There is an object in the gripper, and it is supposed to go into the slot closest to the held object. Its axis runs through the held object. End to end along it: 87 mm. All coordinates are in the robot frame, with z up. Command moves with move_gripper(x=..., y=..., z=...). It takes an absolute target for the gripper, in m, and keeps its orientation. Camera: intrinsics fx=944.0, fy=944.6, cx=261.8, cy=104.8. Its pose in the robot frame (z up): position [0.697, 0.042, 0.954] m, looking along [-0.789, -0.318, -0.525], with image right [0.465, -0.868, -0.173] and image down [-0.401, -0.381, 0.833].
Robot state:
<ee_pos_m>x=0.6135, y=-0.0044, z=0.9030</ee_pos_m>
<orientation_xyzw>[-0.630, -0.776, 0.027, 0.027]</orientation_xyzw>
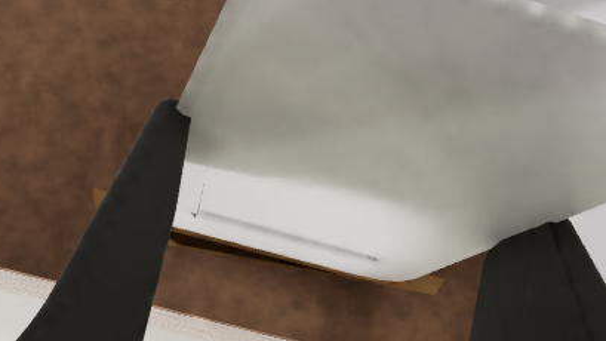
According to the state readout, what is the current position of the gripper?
x=0.6135, y=-0.0044, z=0.9030

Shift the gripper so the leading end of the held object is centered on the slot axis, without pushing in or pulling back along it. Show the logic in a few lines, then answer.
Now at x=0.6135, y=-0.0044, z=0.9030
Move by x=0.0007, y=-0.0014, z=-0.0012
x: 0.6135 + 0.0007 = 0.6142
y: -0.0044 - 0.0014 = -0.0058
z: 0.9030 - 0.0012 = 0.9018
So: move_gripper(x=0.6142, y=-0.0058, z=0.9018)
